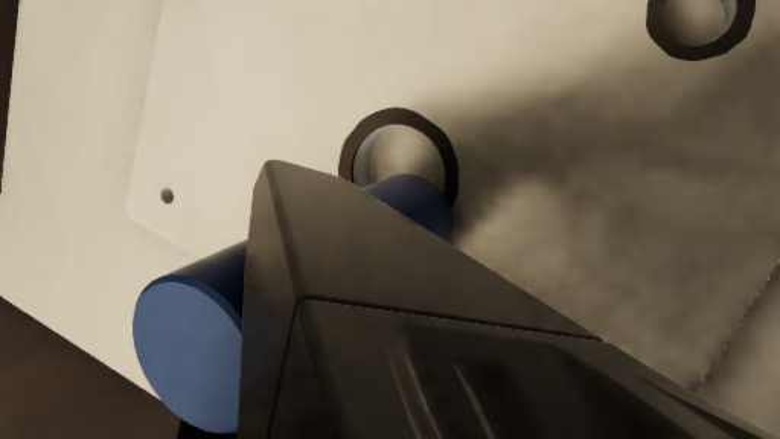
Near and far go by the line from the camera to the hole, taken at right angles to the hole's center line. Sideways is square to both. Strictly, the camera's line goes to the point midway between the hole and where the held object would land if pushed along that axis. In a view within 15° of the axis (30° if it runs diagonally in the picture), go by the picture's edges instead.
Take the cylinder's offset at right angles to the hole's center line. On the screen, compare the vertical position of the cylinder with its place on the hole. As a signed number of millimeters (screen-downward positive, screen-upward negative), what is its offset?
+7.7 mm
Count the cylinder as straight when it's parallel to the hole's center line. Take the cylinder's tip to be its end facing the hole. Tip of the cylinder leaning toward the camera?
Yes
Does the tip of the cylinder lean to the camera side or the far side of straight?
It leans to the camera side, by 6°.
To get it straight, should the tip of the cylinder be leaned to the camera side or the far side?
Lean it 6° to the far side.
